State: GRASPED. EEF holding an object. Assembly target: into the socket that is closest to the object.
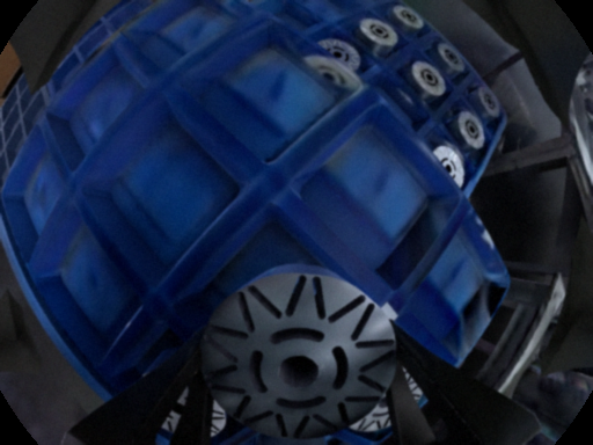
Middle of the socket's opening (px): [277, 312]
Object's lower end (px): [298, 333]
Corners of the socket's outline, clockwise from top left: [270, 197], [381, 306], [283, 398], [169, 306]
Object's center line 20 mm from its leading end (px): [298, 349]
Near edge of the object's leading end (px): [285, 264]
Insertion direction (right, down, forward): [-0.12, 0.03, 0.99]
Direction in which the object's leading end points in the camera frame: [0.00, 0.10, 0.99]
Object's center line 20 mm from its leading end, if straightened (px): [303, 352]
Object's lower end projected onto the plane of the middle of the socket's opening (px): [292, 313]
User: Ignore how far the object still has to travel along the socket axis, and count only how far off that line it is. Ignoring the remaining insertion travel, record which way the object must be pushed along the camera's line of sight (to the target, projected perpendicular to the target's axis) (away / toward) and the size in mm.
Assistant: Toward, 2.4 mm
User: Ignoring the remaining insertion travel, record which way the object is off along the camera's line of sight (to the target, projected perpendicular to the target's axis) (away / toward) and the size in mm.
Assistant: Away, 2.4 mm
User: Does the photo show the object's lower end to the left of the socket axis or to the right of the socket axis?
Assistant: Right
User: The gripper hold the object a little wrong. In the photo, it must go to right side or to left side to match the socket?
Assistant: Left side
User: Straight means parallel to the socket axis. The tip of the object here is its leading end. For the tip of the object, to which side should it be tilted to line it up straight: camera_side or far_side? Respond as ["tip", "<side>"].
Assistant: ["tip", "camera_side"]
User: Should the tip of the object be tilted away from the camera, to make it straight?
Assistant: No
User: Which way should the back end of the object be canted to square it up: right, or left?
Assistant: It should be canted right.
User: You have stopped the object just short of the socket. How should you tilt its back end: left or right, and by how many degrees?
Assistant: Right, 6°
